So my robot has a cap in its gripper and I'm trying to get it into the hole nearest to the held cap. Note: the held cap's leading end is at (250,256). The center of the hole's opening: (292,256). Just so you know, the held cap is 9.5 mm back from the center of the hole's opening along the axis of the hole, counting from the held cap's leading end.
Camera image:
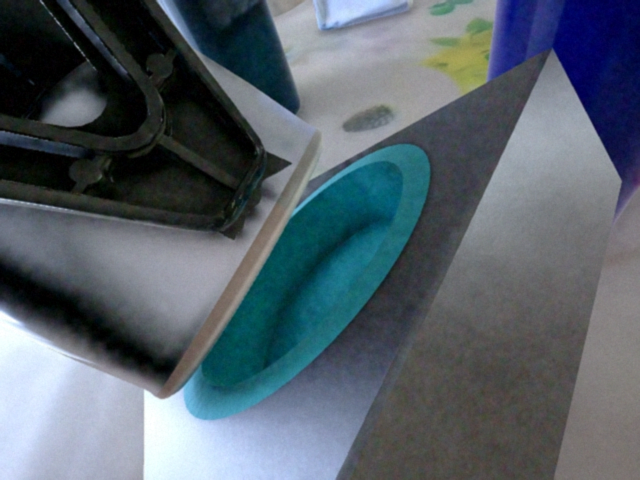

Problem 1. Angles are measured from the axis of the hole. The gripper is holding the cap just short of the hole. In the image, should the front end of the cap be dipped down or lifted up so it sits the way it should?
down
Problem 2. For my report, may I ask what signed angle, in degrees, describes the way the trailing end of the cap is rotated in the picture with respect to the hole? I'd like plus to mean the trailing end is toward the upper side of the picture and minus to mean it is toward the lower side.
-11°
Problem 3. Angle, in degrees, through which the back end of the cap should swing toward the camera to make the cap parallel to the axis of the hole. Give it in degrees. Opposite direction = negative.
+7
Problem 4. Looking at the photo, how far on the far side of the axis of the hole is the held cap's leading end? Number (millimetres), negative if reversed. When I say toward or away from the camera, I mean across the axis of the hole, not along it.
-3.5
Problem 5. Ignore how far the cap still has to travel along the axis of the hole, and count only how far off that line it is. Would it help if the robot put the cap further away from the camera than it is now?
Yes
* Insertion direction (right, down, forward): [0.69, 0.65, 0.33]
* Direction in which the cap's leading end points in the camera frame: [0.83, 0.50, 0.23]
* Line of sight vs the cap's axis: 86°
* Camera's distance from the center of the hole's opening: 8.7 cm
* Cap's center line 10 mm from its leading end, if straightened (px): (219,230)
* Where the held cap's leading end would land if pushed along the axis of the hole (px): (278,279)
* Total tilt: 13°
